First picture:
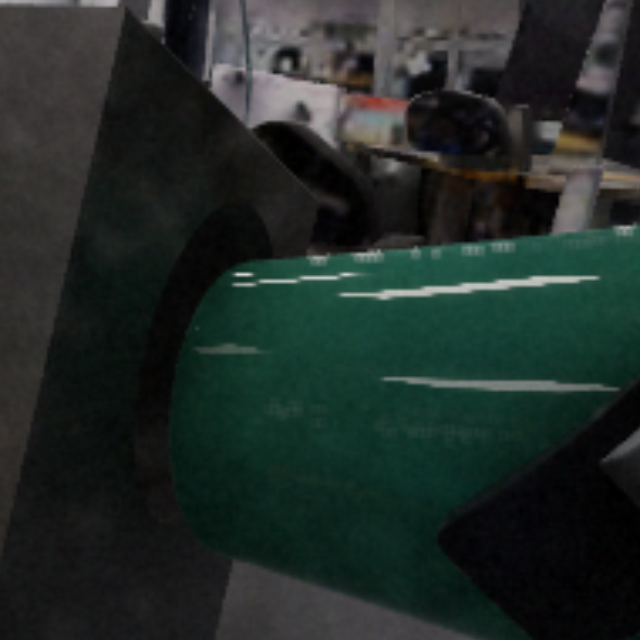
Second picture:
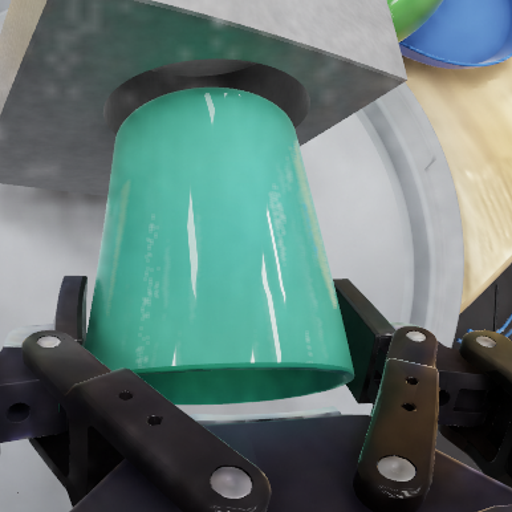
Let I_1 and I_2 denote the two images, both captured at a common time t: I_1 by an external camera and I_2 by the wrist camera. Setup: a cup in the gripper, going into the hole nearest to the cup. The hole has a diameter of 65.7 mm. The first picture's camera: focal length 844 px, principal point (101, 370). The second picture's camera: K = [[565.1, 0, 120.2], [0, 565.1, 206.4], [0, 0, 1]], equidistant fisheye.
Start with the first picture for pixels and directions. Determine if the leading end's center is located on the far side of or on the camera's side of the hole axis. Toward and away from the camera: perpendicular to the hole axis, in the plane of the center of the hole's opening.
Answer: Far side
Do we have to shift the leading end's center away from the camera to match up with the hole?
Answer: No
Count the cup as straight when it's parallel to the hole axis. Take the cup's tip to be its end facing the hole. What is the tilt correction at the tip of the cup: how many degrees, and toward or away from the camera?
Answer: 4.4° toward the camera
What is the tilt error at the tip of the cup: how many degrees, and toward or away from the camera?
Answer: 4.4° away from the camera
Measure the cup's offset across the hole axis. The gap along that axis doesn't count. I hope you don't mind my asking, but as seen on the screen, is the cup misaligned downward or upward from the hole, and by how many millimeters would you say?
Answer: Downward, 6.6 mm
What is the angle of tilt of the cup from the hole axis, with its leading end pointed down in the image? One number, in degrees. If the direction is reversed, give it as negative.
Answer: 6.2
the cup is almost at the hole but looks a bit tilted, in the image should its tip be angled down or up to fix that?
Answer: its tip should be angled up.
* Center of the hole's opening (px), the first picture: (213, 365)
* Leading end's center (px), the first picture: (227, 402)
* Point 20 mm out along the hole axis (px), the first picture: (309, 388)
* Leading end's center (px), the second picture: (206, 134)
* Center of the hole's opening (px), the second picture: (207, 114)
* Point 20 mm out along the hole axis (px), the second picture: (210, 173)
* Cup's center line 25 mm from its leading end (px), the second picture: (210, 203)
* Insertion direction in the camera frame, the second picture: [0.00, -0.95, 0.30]
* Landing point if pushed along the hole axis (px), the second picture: (206, 124)
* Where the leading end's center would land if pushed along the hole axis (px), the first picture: (212, 398)
